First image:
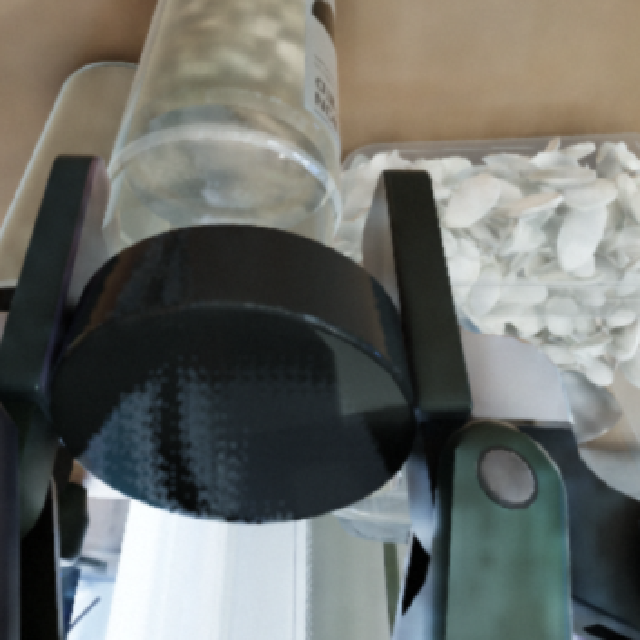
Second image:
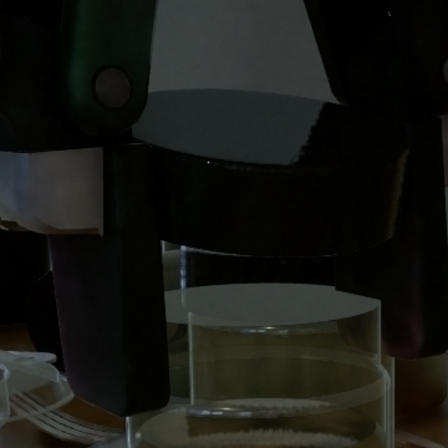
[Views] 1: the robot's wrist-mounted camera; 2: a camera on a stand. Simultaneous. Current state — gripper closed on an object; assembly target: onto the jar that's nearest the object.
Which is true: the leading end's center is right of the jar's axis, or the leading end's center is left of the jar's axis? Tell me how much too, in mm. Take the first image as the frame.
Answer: Right, 5 mm

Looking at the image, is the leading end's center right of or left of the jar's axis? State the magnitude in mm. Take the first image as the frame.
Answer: Right, 5 mm

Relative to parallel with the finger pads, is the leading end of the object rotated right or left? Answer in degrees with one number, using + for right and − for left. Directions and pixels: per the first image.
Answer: 2

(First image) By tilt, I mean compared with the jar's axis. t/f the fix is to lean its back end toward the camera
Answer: false

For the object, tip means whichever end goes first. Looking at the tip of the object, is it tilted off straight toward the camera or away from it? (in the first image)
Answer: Away

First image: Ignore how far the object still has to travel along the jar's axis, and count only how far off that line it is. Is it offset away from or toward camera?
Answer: Toward

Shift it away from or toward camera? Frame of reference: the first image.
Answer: Away

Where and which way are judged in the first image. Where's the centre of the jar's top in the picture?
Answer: (212,273)

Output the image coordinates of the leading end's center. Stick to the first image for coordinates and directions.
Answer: (237,345)

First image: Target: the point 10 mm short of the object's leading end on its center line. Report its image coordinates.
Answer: (231,413)

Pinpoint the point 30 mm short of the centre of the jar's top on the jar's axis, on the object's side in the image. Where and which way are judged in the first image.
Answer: (184,476)

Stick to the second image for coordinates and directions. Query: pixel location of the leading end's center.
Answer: (249,207)

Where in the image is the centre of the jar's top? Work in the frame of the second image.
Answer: (255,301)

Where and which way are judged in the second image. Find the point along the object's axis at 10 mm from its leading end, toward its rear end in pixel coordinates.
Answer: (255,140)

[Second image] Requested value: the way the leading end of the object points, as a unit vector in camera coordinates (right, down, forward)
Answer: [-0.10, 0.90, 0.43]

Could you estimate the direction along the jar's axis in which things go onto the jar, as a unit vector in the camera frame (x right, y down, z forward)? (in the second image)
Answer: [0.01, 0.97, 0.25]

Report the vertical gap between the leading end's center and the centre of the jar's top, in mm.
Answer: 16 mm

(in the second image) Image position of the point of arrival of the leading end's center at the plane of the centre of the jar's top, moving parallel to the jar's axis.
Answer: (251,312)

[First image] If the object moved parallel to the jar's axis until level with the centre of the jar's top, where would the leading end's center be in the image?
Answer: (247,248)

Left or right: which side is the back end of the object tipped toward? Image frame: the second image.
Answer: Right

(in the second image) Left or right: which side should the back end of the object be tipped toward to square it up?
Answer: Left
